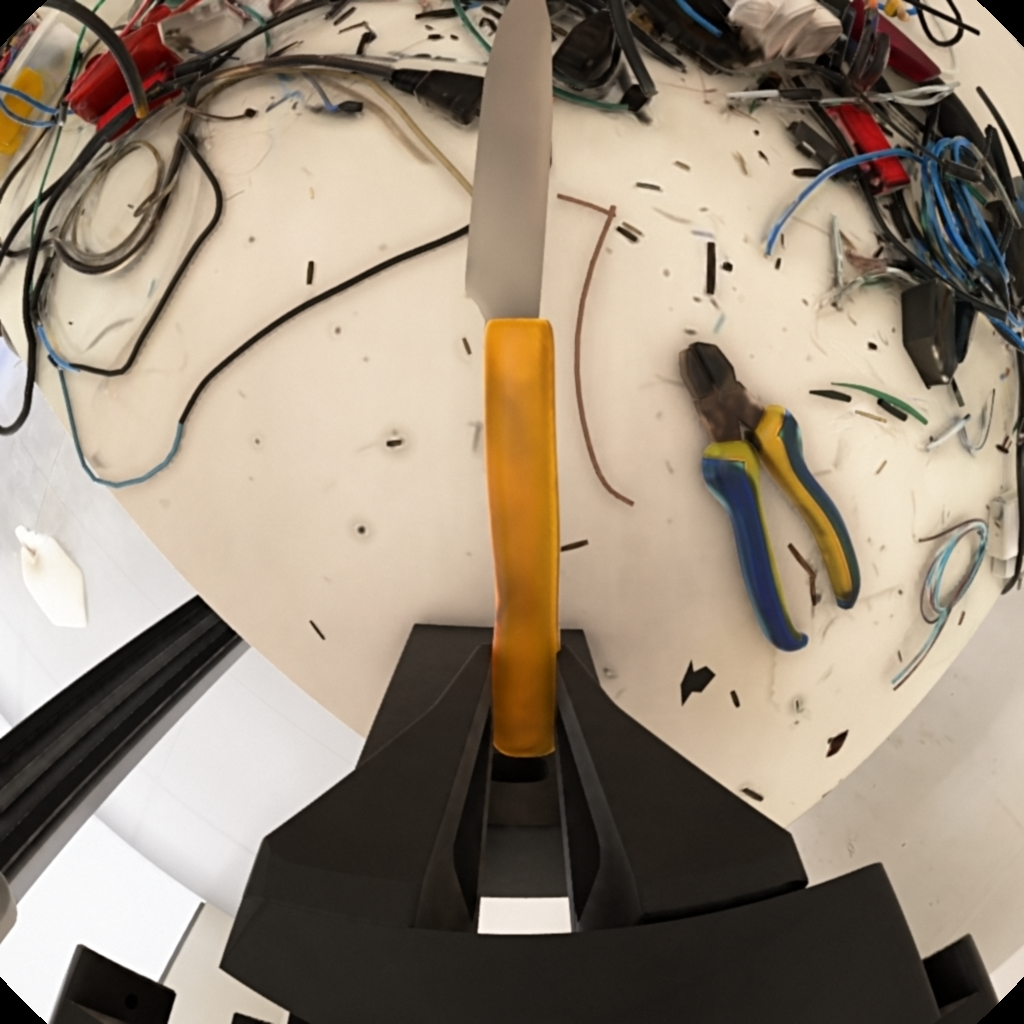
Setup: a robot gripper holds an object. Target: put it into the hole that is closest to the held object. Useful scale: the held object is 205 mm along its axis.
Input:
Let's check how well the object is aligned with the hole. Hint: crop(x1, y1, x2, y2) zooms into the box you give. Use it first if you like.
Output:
crop(300, 480, 660, 840)
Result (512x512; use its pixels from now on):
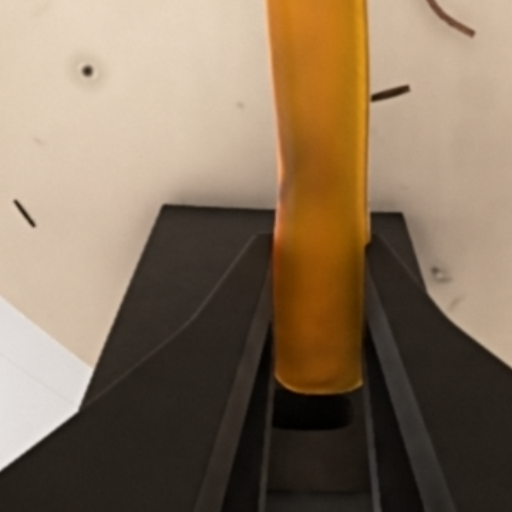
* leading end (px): (321, 384)
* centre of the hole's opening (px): (302, 409)
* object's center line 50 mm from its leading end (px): (319, 131)
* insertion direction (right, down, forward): [-0.04, 0.97, 0.22]
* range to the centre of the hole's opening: 13.6 cm
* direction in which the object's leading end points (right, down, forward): [0.02, 0.97, 0.22]
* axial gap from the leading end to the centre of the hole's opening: 8.6 mm
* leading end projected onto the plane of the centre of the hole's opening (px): (319, 416)
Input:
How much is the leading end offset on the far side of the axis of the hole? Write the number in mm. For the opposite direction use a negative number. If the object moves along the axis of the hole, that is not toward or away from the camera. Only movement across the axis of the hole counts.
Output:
-1.9
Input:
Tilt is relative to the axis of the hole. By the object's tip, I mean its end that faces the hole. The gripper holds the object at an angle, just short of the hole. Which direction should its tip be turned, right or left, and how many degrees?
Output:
Left, 3 degrees
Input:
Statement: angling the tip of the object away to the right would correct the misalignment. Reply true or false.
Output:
false
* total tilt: 3°
